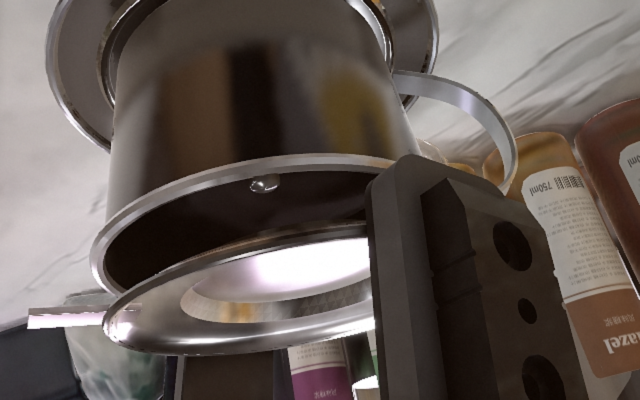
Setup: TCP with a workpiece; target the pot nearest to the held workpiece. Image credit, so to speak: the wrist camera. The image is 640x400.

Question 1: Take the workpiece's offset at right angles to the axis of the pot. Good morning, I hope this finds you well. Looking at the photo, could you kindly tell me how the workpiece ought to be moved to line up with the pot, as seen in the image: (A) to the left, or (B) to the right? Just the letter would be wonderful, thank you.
A

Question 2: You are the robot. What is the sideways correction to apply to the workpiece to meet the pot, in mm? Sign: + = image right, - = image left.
-3.2 mm

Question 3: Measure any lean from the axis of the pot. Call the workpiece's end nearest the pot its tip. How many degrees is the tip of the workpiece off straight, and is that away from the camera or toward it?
3°, toward the camera

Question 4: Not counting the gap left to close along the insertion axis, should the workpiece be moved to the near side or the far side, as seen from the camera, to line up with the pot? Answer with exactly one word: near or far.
far

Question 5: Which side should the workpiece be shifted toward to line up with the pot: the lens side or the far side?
the far side

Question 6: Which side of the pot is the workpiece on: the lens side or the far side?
the lens side
